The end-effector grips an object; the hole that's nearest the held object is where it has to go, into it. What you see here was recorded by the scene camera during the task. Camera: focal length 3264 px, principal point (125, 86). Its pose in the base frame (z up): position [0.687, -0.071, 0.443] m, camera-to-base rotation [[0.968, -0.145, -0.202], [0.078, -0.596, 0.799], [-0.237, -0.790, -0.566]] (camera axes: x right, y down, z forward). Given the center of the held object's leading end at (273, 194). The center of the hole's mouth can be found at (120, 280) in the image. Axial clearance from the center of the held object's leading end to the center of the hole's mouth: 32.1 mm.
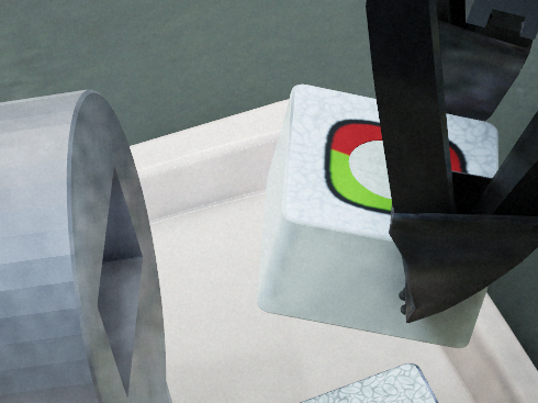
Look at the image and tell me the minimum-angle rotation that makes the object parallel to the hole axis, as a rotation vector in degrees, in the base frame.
[0, -24, 0]

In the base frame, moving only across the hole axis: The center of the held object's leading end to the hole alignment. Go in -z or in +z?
-z

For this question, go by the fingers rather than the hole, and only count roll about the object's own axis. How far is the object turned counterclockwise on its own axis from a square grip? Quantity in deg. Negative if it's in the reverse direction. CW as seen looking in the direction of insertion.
0.9

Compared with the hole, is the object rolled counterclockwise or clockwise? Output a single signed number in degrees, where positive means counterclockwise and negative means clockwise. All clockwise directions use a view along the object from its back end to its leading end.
-0.1

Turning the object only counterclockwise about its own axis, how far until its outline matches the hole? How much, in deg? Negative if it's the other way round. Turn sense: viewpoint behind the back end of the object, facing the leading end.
0.1

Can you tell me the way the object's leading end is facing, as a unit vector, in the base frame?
[-0.91, 0.00, 0.41]

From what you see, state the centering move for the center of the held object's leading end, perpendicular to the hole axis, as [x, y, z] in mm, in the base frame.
[0.0, 5.8, -18.8]

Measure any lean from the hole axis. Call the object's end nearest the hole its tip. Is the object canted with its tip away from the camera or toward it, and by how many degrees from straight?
Tip toward the camera, 15.5°

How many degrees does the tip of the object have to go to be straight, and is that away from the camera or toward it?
15.5°, away from the camera

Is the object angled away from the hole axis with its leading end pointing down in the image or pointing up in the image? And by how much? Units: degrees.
Up, 19.0°

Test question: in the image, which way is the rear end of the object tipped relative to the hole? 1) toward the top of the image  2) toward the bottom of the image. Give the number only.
2

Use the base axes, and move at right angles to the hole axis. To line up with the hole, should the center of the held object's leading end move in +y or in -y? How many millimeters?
+y, 6 mm

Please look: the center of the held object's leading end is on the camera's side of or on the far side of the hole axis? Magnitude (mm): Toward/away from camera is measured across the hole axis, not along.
Camera's side, 16 mm

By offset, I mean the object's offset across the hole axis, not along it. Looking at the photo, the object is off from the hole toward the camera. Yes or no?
Yes

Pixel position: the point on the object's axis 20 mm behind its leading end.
(387, 216)

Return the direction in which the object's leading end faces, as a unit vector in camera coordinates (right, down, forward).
[-0.98, -0.19, -0.05]

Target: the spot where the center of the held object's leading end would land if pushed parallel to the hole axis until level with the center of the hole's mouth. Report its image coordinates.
(92, 220)
